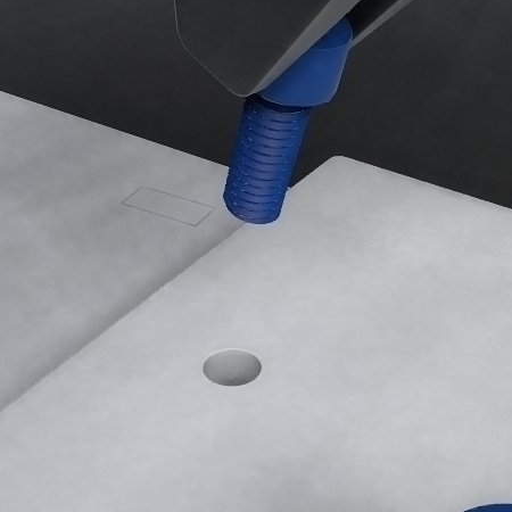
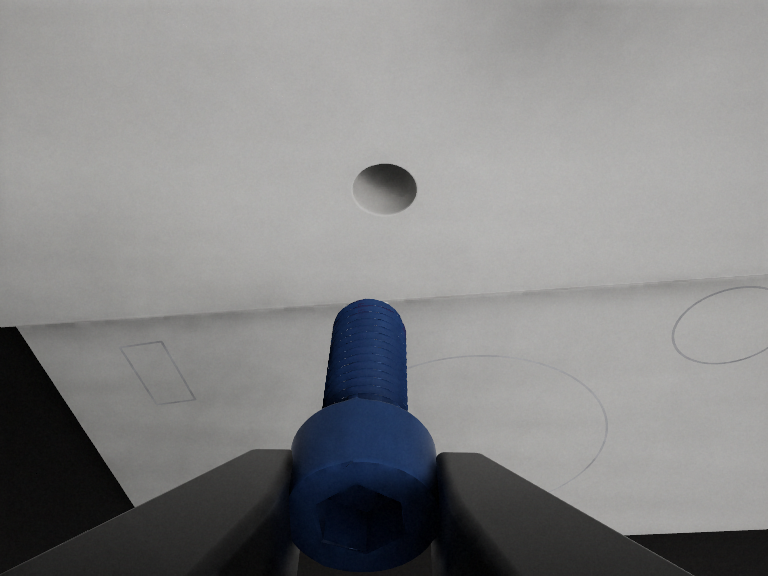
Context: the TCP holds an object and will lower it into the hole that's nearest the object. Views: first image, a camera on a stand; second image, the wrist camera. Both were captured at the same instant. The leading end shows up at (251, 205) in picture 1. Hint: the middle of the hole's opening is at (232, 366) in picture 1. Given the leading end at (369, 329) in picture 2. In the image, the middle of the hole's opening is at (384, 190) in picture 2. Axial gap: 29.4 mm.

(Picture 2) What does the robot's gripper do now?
Swing the object's tail end 14.4° farther from the camera, pivoting on its leading end. Shift the object 1.6 mm right and 2.8 mm farther from the camera. Then slide it straight in.
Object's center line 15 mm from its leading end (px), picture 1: (274, 113)
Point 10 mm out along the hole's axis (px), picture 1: (231, 315)
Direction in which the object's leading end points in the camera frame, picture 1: [-0.28, 0.64, 0.72]
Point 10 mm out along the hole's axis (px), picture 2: (384, 236)
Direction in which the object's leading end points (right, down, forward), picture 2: [0.00, -0.50, 0.86]
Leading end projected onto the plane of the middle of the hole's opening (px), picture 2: (373, 174)
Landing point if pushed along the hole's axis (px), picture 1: (252, 368)

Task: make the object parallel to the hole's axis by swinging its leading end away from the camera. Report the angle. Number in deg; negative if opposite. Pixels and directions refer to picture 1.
-9.5
